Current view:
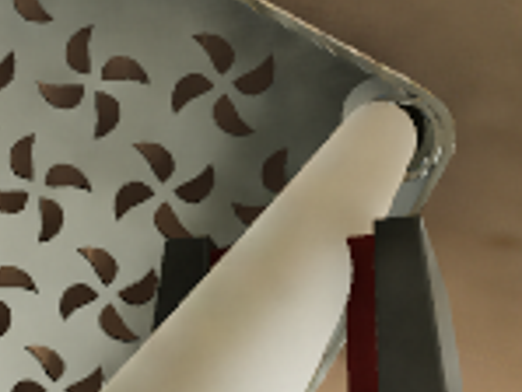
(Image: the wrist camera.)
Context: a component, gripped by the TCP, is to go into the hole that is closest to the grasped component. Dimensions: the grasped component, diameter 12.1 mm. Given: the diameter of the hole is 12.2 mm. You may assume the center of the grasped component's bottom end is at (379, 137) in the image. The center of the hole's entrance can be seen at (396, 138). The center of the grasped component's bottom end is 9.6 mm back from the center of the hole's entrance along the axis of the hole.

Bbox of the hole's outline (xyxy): [360, 103, 432, 173]
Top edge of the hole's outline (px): (396, 103)
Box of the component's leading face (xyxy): [342, 101, 416, 173]
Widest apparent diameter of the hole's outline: 72 px
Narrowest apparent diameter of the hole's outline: 70 px
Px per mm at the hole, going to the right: 5.8
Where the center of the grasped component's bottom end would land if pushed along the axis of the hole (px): (374, 128)
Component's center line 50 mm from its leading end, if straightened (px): (416, 208)
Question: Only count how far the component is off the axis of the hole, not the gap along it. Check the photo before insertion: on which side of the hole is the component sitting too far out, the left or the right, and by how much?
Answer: The left, 4 mm
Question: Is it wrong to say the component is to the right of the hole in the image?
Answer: Yes
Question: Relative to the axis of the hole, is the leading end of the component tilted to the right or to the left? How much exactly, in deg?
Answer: Right, 12 deg
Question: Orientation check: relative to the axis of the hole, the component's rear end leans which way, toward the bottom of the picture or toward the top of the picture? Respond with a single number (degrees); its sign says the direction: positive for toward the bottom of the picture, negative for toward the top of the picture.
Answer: 0
